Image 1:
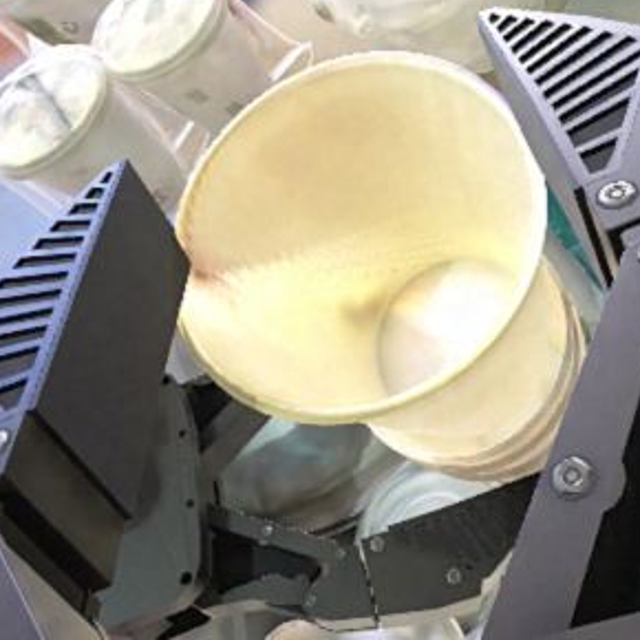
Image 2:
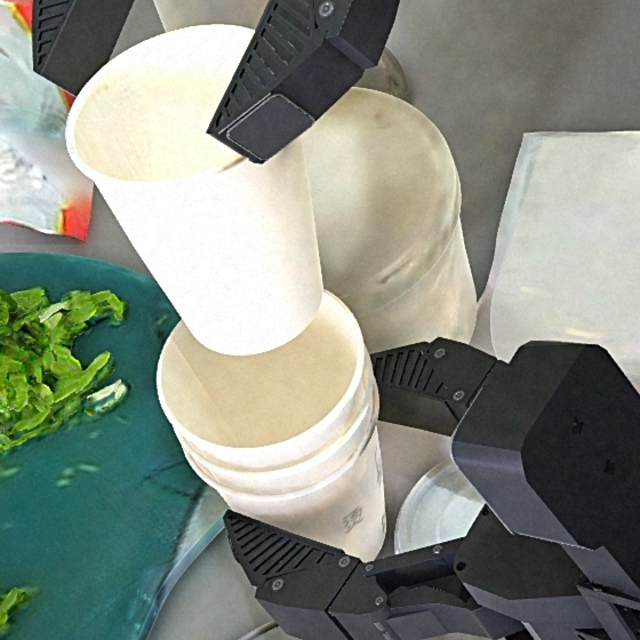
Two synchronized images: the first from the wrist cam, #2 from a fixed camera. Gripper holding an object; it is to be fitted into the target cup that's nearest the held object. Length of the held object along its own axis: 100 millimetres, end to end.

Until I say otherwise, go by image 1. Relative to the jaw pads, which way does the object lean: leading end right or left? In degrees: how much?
right, 1°
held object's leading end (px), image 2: [254, 301]
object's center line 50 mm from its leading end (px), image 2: [219, 207]
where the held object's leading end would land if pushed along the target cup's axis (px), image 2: [266, 330]
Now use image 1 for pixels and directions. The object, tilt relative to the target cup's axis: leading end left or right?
left
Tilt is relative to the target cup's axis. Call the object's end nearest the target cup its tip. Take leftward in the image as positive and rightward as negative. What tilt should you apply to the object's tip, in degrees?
-6°
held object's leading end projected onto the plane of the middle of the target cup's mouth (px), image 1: [481, 364]
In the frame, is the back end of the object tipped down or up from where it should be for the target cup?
down
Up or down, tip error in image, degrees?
Up 3°
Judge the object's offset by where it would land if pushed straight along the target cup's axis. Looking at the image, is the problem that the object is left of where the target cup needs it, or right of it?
It's right of it.
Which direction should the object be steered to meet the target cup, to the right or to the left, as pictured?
It should be steered to the left.
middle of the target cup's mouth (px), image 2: [258, 361]
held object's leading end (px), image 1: [462, 346]
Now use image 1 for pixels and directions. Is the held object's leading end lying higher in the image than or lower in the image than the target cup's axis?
lower
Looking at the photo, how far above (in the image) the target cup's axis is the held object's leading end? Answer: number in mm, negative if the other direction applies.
-10.7
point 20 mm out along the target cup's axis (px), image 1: [432, 314]
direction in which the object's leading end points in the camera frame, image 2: [0.28, 0.67, 0.69]
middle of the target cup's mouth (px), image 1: [453, 335]
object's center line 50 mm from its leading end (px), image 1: [416, 292]
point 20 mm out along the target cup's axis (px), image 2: [245, 331]
